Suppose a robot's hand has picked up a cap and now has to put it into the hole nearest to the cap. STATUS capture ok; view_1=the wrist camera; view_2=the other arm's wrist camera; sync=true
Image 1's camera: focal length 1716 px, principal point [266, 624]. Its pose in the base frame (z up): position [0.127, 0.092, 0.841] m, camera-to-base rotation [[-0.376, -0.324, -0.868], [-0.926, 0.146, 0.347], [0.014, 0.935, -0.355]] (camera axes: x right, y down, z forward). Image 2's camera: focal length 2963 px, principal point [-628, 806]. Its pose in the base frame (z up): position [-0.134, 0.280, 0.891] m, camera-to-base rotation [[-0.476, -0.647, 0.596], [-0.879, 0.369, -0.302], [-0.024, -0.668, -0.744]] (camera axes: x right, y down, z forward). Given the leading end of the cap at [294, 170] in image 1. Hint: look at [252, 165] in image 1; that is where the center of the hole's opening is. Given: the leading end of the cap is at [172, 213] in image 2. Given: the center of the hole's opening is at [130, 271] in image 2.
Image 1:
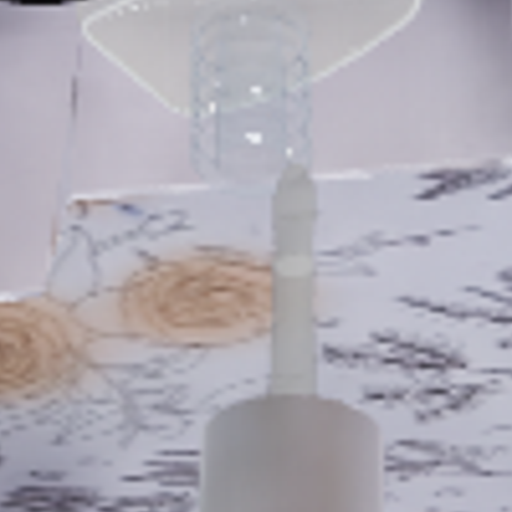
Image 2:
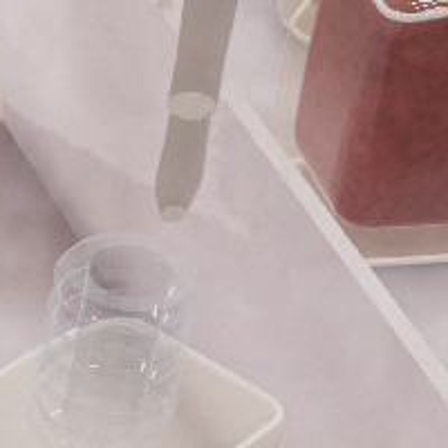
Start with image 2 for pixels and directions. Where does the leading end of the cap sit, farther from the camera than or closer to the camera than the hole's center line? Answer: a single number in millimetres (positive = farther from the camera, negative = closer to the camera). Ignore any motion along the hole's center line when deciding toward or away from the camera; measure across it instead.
4.4
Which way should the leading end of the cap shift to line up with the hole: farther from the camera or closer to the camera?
closer
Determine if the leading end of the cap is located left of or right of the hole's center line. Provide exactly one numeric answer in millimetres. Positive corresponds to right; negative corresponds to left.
2.3
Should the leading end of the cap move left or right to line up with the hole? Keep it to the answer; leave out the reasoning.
left
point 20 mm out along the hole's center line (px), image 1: [254, 355]
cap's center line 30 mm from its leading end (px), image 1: [291, 469]
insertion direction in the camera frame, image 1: [-0.01, -0.93, 0.35]
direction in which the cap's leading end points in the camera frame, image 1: [0.01, -0.93, 0.36]
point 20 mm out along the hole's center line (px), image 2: [175, 52]
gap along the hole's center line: 2.8 mm
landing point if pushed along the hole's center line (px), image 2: [166, 242]
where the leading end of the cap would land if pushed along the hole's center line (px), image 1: [293, 144]
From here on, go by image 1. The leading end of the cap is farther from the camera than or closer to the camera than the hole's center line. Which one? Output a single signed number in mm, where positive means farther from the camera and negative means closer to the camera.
-3.0
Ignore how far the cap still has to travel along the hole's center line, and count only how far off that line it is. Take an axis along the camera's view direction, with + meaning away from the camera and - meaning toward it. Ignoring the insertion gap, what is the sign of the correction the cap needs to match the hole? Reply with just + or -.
+
